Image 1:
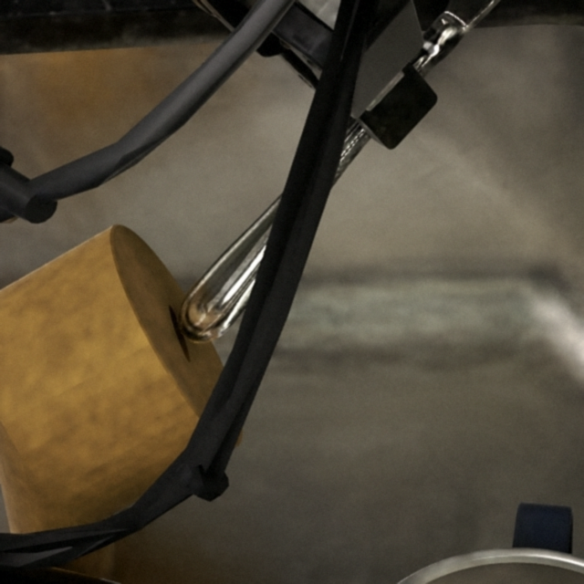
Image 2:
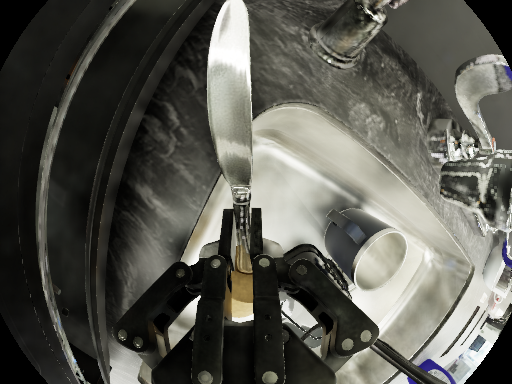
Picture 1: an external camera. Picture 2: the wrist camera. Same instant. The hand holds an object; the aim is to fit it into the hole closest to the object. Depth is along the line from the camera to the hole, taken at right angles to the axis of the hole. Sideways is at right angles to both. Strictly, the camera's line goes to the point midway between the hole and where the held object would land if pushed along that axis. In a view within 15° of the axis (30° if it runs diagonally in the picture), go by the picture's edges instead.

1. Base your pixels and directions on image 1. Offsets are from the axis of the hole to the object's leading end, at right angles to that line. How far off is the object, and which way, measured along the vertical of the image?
1.4 mm toward the bottom

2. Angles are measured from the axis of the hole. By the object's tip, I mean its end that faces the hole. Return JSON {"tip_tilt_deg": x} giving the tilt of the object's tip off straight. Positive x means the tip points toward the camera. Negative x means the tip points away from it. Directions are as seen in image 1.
{"tip_tilt_deg": 6}

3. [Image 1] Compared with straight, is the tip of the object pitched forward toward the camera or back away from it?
The tip is pitched forward toward the camera.

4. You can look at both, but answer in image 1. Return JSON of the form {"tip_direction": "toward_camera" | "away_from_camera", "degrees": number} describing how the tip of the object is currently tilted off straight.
{"tip_direction": "toward_camera", "degrees": 6}

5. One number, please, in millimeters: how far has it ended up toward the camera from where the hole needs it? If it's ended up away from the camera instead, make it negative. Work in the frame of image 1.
+3.1 mm

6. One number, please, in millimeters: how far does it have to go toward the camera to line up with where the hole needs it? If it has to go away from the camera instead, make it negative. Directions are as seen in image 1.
-3.1 mm

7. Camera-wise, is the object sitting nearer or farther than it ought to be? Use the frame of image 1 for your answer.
nearer

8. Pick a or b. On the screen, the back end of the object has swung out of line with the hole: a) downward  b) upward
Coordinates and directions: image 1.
b
